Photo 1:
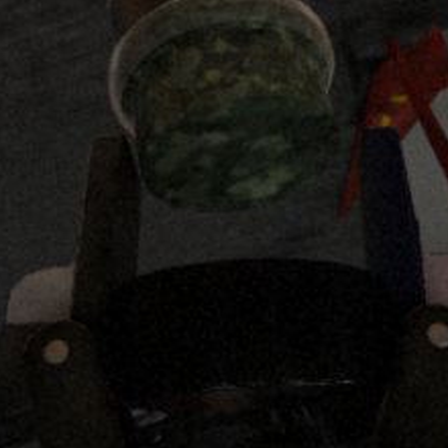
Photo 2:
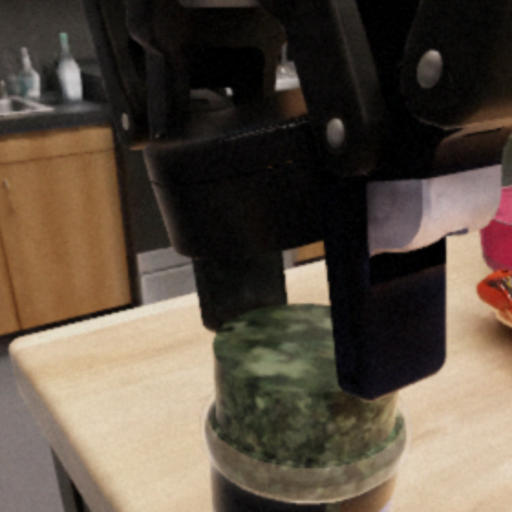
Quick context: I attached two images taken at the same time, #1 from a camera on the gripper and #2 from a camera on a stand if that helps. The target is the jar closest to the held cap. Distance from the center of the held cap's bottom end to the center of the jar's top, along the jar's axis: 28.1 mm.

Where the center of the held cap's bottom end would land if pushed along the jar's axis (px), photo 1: (222, 168)
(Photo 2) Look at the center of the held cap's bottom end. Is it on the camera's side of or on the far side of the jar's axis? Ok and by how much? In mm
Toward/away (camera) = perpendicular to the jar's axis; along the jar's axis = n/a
Far side, 2.4 mm
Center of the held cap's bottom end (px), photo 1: (249, 292)
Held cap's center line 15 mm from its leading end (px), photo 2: (274, 133)
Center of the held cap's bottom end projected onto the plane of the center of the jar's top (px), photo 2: (289, 337)
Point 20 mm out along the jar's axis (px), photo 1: (262, 245)
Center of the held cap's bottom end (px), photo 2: (292, 211)
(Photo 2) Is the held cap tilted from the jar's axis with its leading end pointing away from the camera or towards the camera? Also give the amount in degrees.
Towards, 1°
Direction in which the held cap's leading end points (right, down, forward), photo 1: [-0.05, -0.94, 0.34]
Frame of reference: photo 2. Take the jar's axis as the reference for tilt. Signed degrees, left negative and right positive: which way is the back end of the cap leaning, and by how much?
-14°
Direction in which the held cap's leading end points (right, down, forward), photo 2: [0.26, 0.85, 0.46]
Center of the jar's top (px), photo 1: (242, 160)
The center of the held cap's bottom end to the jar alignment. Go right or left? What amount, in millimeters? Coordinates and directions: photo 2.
Right, 3.9 mm
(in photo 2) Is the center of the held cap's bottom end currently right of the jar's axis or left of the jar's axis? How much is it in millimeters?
Left, 3.9 mm
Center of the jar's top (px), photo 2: (307, 342)
